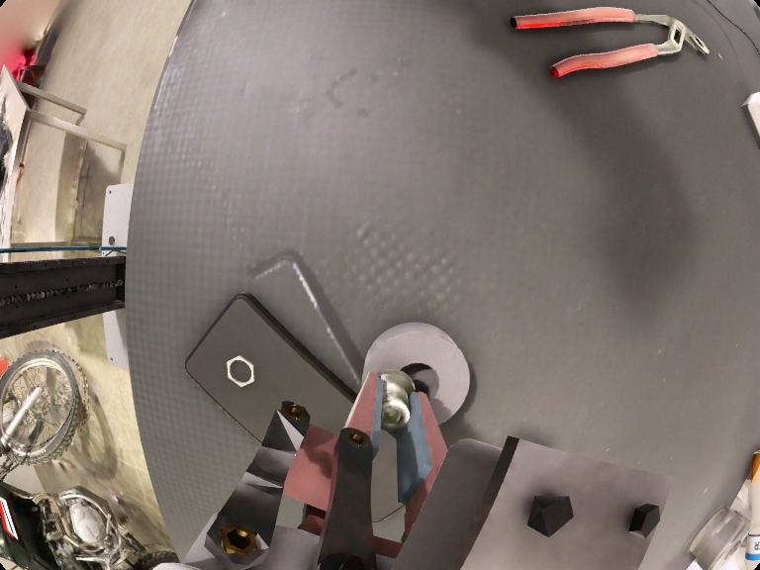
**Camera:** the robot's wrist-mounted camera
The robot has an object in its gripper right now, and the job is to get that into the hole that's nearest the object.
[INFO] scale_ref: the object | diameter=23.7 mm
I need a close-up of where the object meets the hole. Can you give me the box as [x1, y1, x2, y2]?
[310, 260, 500, 450]
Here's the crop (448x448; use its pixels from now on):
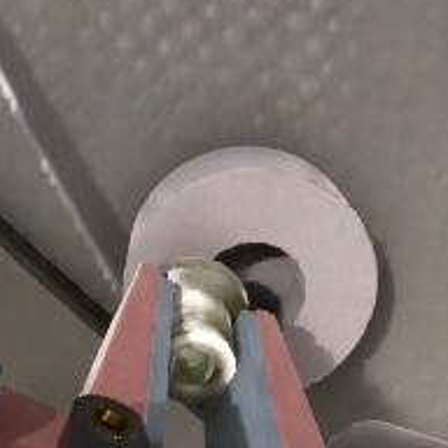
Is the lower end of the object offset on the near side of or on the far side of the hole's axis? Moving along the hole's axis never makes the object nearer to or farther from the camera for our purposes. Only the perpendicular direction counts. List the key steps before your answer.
Leading end at (192, 306), hole at (252, 292)
Gap along the axis ≈ 8.9 mm
Pushed straight in, it lands at (191, 290)
Its miss has a component of 9.9 px to the near side
Scale that way ≈ 3.98 px/mm
Offset = 9.9 / 3.98 = 2.5 mm
Final answer: Near side
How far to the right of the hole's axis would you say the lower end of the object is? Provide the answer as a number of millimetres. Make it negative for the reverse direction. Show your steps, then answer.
Leading end at (192, 306), hole at (252, 292)
Gap along the axis ≈ 8.9 mm
Pushed straight in, it lands at (191, 290)
Its miss has a component of 60.0 px left
Scale that way ≈ 4.4 px/mm
Offset = 60.0 / 4.4 = 13.6 mm
Final answer: -13.6
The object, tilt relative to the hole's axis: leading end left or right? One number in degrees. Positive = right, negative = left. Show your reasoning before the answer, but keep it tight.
Leading end at (192, 306)
20 mm back along its center line: (192, 349)
If it were straight, that would be at (193, 348)
The difference has a component of 0.7 px left
At about 5.21 px/mm, that's 0.7 / 5.21 = 0.1 mm
Its rear end leans asin(0.1 / 20) = 0° that way
Final answer: 0
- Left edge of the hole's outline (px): (197, 300)
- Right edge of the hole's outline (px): (306, 284)
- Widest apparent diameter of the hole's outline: 110 px
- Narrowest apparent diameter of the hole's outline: 98 px
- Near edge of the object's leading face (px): (184, 255)
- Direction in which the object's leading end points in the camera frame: [0.03, -0.10, 0.99]
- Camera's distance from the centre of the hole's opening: 17.7 cm
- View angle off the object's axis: 25°
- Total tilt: 1°
